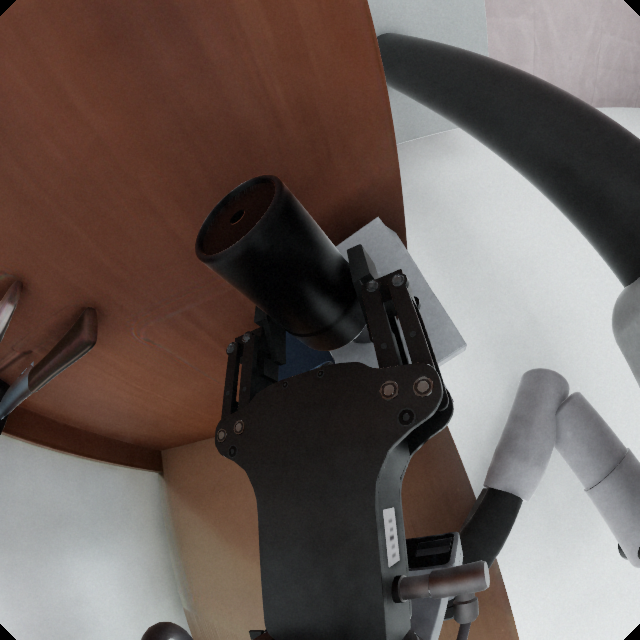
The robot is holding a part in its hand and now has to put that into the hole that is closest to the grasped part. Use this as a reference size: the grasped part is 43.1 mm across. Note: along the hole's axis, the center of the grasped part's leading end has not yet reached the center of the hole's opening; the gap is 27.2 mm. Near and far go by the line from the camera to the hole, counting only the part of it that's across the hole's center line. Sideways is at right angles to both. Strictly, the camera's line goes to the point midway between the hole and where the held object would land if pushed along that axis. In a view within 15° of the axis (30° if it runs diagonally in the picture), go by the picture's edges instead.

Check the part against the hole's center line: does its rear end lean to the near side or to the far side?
Far side

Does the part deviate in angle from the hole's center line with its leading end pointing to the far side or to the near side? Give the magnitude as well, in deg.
Near side, 13.1°

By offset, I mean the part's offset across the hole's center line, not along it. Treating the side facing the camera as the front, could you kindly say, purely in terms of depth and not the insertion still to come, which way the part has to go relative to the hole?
Toward the front

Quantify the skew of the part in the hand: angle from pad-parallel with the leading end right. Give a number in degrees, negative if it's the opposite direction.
-0.5

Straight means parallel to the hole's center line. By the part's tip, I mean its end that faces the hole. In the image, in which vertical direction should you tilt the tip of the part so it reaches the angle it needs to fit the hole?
Up

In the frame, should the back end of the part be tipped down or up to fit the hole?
down
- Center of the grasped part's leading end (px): (332, 311)
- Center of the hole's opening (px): (363, 305)
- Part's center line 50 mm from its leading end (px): (274, 254)
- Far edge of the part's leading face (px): (305, 297)
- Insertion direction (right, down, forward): [0.43, 0.17, 0.89]
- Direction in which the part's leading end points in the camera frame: [0.48, 0.43, 0.76]
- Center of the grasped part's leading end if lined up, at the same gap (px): (347, 294)
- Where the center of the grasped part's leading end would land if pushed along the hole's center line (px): (350, 320)
